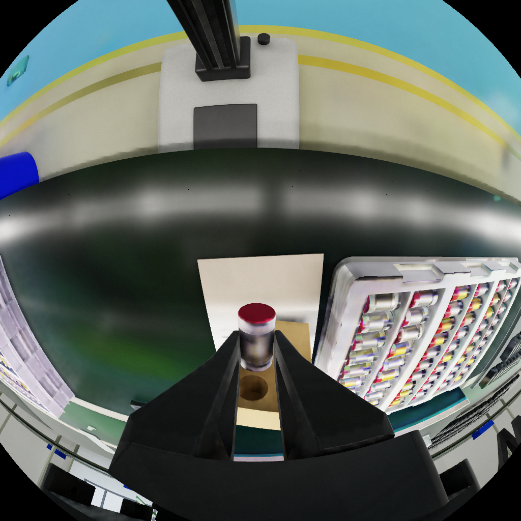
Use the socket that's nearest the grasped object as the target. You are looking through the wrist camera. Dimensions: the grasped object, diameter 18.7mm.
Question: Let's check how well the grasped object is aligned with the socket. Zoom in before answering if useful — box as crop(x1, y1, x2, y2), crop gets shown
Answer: crop(200, 300, 330, 430)
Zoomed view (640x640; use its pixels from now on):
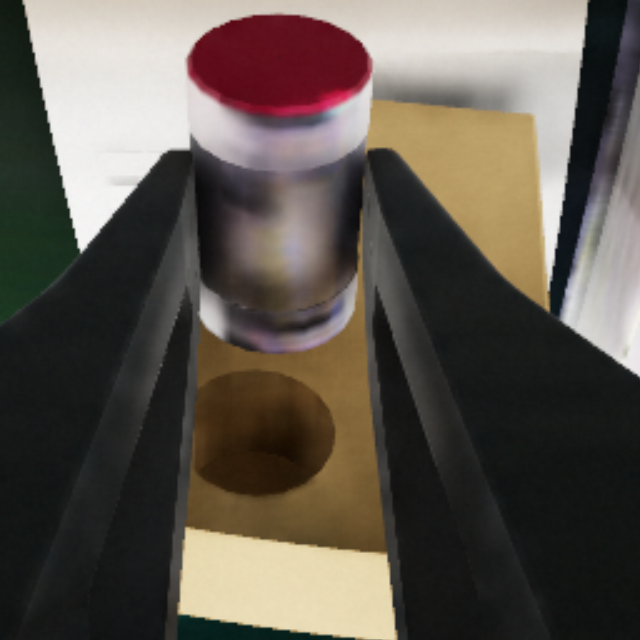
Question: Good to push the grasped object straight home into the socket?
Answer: Not yet. Tilt the grasped object's rear end 5.0° closer to the camera, pivoting on its leading end. Shift the grasped object 1 mm left and 8 mm closer to the camera. Then guide it straight in.
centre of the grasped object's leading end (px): (274, 299)
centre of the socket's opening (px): (255, 430)
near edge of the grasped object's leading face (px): (272, 357)
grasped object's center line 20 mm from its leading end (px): (277, 166)
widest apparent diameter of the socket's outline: 159 px
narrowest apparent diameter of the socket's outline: 125 px
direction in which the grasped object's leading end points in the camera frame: [-0.03, 0.95, 0.31]
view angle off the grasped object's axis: 45.5°
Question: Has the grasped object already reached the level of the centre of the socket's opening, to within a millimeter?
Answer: no
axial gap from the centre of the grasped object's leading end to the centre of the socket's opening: 17 mm
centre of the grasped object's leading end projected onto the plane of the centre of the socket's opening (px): (269, 383)
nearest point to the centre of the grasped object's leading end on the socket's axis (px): (259, 348)
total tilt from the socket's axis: 5.2°
